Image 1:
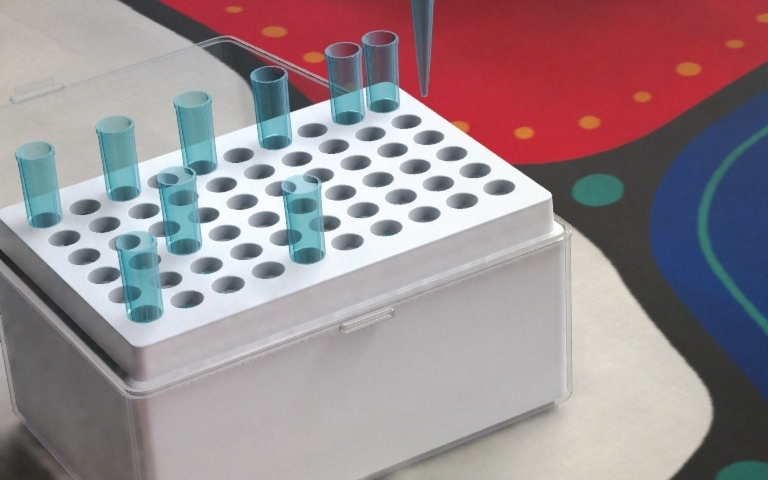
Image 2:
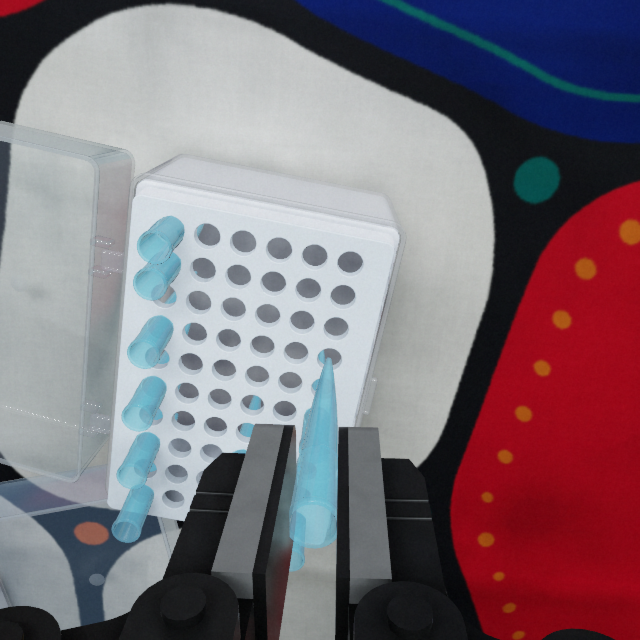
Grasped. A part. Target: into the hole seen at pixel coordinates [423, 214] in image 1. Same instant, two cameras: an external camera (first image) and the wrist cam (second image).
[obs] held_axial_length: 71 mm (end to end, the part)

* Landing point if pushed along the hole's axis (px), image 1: (431, 206)
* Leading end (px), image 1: (424, 95)
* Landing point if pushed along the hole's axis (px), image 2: (331, 317)

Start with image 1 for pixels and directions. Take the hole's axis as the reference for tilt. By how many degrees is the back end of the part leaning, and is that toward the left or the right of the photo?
2.2°, toward the right.

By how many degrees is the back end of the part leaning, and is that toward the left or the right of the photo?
2.2°, toward the right.
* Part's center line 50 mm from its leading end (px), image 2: (319, 458)
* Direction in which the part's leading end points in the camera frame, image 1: [0.03, 0.89, 0.46]
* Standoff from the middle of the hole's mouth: 29.4 mm
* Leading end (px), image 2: (328, 360)
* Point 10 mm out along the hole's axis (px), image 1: (421, 177)
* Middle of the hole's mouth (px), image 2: (336, 329)
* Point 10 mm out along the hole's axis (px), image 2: (335, 342)

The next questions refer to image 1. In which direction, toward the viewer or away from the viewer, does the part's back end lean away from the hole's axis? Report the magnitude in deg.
Away, 2.7 degrees
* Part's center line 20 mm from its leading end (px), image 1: (422, 15)
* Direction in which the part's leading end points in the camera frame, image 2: [0.05, -0.32, 0.95]

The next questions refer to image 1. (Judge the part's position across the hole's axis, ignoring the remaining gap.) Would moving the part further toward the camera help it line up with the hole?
Yes

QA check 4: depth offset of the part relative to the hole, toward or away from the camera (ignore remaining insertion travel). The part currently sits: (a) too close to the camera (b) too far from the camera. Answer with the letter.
b

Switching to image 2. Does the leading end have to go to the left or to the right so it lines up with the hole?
Right
